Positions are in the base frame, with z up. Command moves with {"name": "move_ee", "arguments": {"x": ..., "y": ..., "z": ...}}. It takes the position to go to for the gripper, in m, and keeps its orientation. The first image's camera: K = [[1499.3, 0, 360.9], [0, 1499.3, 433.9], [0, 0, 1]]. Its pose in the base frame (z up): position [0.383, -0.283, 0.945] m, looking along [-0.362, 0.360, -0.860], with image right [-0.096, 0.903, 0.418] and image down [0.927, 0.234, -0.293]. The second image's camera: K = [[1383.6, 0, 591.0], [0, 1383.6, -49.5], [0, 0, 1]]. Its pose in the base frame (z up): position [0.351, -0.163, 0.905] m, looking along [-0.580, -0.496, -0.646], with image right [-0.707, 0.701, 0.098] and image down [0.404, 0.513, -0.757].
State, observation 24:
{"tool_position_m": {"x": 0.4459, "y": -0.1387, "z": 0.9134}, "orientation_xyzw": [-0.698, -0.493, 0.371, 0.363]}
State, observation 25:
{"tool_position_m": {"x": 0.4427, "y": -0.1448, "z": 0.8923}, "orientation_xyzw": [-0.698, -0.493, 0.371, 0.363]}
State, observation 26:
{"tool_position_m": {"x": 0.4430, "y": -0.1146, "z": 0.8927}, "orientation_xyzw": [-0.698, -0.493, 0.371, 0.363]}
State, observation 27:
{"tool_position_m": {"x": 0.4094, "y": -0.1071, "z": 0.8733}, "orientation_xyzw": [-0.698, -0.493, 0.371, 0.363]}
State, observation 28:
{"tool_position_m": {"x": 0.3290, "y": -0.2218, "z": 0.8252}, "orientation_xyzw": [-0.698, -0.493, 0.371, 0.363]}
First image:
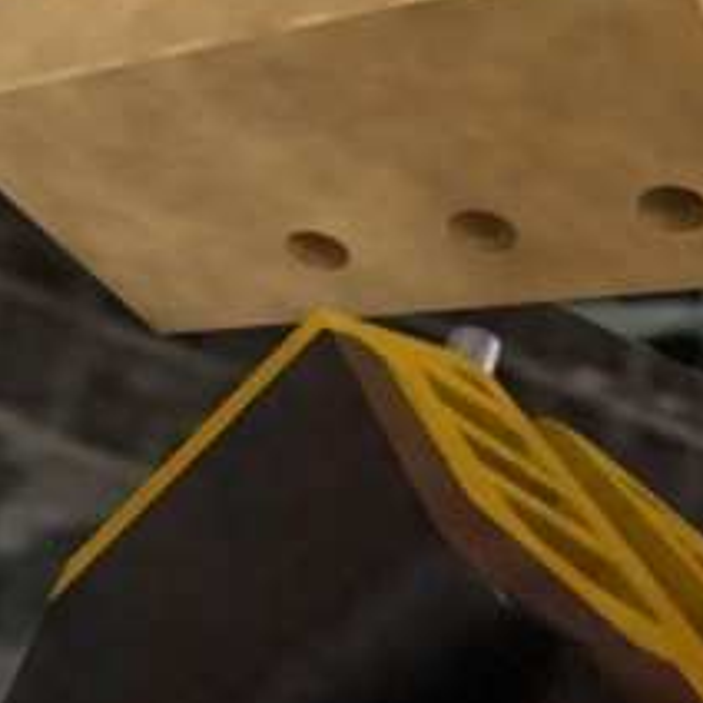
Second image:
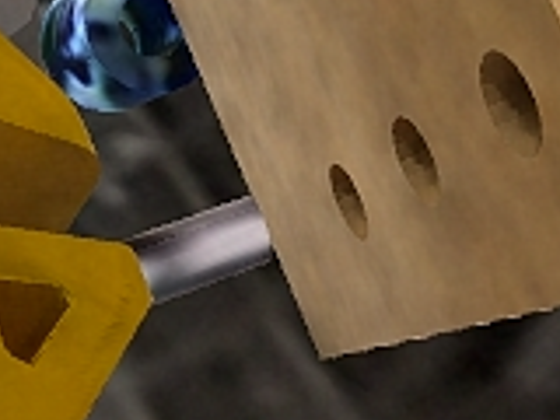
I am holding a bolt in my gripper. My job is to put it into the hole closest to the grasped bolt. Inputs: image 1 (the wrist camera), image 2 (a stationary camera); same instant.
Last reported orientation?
[-0.698, -0.493, 0.371, 0.363]
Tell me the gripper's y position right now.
-0.2218
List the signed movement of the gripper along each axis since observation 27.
{"x": -0.0804, "y": -0.1147, "z": -0.0481}
